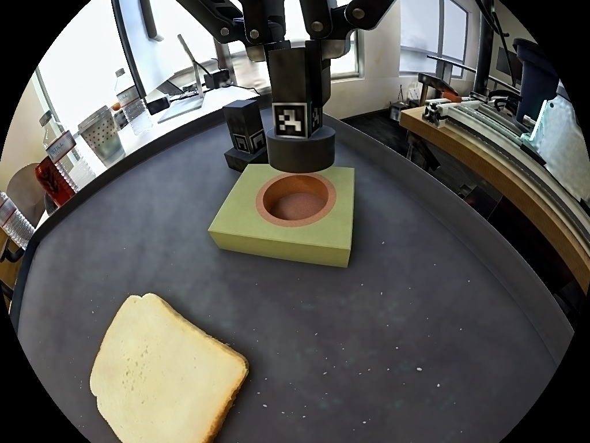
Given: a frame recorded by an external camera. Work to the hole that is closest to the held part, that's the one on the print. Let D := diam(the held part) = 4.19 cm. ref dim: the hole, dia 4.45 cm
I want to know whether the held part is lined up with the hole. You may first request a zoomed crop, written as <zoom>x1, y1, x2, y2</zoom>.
<zoom>180, 40, 420, 280</zoom>
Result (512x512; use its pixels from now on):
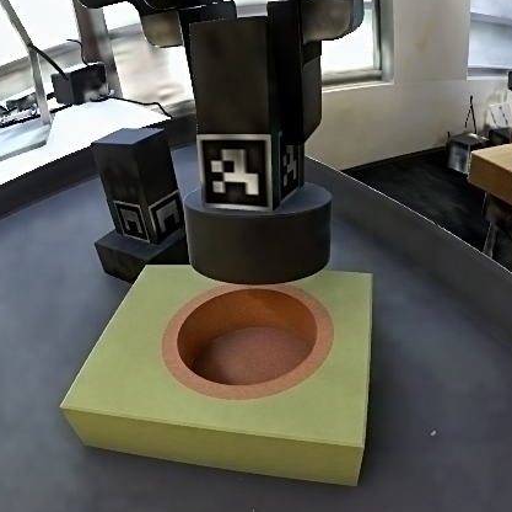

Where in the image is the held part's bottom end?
(259, 254)

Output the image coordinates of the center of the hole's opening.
(246, 331)

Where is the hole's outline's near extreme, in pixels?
(251, 384)

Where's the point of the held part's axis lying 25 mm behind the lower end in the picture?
(256, 173)

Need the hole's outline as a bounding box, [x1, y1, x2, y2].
[177, 288, 317, 385]

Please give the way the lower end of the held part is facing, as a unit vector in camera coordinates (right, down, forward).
[0.04, 0.77, 0.64]

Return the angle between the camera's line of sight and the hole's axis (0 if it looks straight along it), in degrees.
48

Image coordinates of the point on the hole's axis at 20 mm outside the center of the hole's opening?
(238, 279)

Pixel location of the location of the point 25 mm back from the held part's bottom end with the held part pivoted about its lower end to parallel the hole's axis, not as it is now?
(250, 177)

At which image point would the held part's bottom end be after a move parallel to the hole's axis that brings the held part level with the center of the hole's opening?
(265, 309)

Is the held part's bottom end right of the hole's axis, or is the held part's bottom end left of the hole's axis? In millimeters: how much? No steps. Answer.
7.0 mm right

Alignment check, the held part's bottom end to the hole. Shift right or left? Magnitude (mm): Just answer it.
7.0 mm left

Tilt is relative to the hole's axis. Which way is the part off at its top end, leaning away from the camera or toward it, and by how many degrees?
Away from the camera, 9°

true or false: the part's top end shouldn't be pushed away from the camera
true

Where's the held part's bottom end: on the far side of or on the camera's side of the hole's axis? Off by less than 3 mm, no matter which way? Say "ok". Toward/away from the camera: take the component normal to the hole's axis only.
far side

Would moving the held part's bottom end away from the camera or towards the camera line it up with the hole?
towards

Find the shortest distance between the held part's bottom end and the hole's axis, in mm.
12.1
